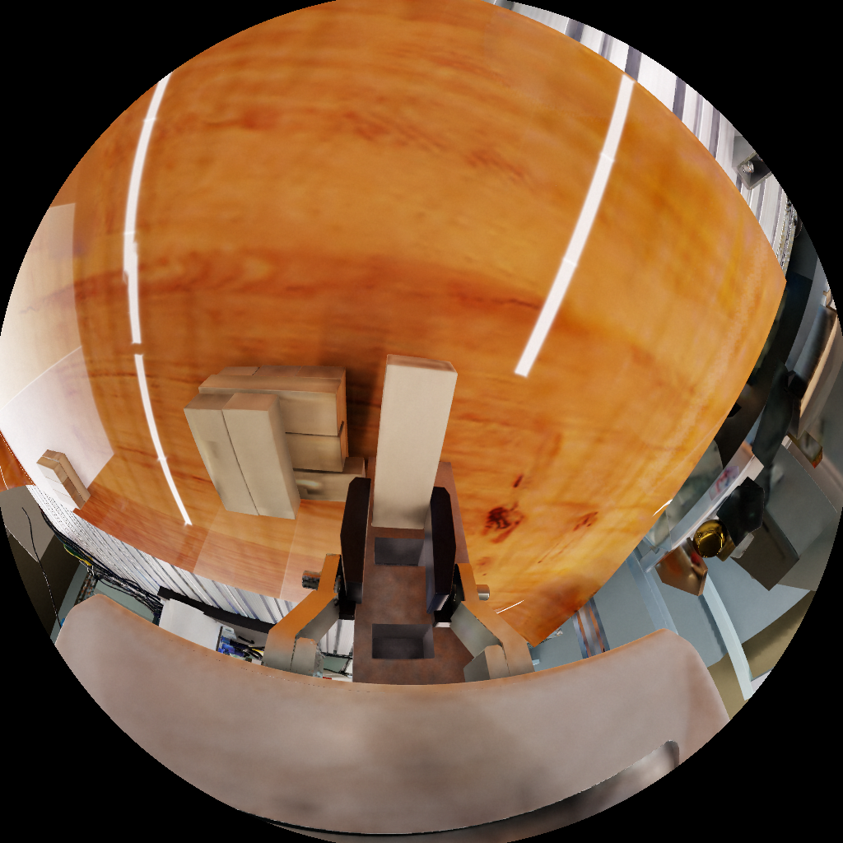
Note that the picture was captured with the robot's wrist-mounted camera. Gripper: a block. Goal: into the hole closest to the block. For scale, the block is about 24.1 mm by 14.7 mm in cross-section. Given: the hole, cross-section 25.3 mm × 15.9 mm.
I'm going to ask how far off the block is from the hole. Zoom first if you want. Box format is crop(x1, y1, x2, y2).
crop(210, 290, 520, 600)
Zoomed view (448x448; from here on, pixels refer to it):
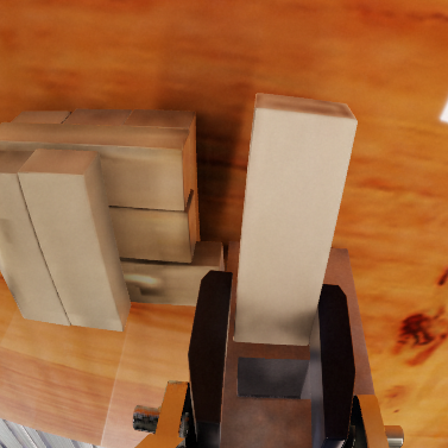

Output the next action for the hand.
Swing the block's tail end 8° towards the camera, pivoting on its leading end. Shift the block 4 mm right and 11 mm towards the camera. Then guide it straight in.
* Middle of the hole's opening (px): (274, 378)
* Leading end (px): (270, 328)
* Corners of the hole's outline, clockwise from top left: (238, 356), (310, 359), (313, 399), (236, 396)
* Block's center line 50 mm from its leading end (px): (290, 195)
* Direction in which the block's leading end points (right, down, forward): [-0.15, 0.88, 0.44]
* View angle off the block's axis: 45°
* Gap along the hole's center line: 14 mm
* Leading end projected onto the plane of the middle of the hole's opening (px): (267, 350)
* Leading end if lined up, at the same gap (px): (278, 356)
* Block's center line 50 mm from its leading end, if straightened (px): (286, 209)
